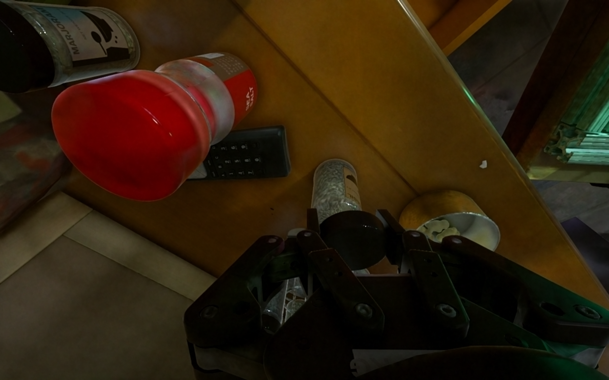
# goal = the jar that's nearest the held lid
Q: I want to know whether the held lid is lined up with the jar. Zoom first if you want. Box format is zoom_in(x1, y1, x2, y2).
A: zoom_in(300, 140, 450, 290)
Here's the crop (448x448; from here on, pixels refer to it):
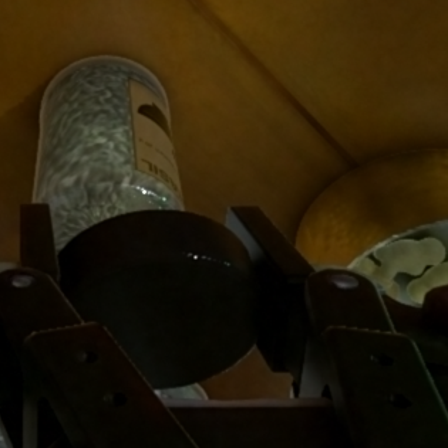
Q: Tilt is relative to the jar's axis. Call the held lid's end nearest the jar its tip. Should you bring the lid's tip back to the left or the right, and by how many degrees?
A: The right, 4°
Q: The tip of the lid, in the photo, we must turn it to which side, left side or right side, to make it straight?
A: right
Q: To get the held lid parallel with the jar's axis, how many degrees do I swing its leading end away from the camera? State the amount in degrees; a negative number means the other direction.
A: 4
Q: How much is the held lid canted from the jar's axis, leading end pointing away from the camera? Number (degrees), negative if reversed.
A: -4
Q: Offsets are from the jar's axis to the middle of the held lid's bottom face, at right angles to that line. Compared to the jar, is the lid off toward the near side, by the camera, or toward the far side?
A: Toward the near side, 15.4 mm.
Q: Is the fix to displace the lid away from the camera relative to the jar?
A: Yes
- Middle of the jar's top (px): x=107, y=251
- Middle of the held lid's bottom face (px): x=148, y=283
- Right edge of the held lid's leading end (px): x=251, y=274
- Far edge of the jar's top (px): x=111, y=309
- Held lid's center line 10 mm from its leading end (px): x=155, y=319
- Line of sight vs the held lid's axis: 49°
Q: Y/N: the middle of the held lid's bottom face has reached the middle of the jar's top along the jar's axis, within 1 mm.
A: No
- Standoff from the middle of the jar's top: 27.5 mm
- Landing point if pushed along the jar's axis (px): x=141, y=205
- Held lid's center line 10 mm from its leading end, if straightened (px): x=151, y=317
